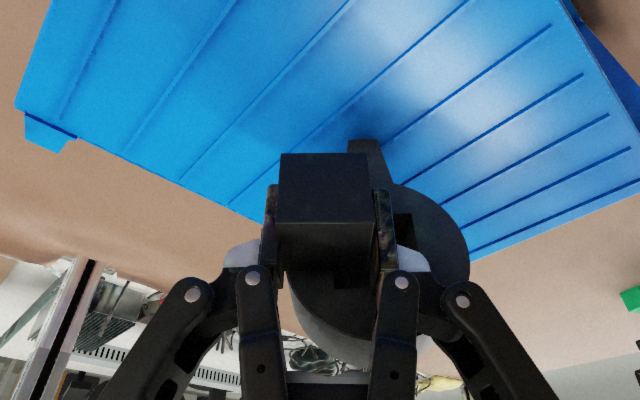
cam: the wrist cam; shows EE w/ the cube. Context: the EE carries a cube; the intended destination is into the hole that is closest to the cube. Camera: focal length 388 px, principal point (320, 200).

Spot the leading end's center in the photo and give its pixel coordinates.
(324, 236)
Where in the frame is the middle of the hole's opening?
(375, 248)
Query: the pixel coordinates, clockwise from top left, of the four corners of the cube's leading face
(287, 205), (360, 205), (366, 271), (283, 271)
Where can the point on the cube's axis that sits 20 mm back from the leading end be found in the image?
(324, 209)
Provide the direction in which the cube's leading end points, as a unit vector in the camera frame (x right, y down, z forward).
[0.01, 0.63, 0.78]
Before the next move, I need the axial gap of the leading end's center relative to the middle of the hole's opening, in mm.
2
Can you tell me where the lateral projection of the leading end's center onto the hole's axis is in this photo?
(375, 246)
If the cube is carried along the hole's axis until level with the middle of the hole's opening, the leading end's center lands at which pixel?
(324, 238)
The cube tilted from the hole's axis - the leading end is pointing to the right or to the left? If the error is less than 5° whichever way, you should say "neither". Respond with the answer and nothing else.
neither
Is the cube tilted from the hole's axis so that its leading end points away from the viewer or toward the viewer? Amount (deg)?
0°
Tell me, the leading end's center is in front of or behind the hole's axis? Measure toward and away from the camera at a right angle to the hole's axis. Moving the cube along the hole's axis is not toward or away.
behind
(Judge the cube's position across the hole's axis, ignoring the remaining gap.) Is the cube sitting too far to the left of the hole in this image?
Yes
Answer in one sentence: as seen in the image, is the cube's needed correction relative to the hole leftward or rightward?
Its needed correction is rightward.
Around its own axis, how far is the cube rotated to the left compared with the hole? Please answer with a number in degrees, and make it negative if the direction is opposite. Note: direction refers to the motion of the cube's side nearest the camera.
0
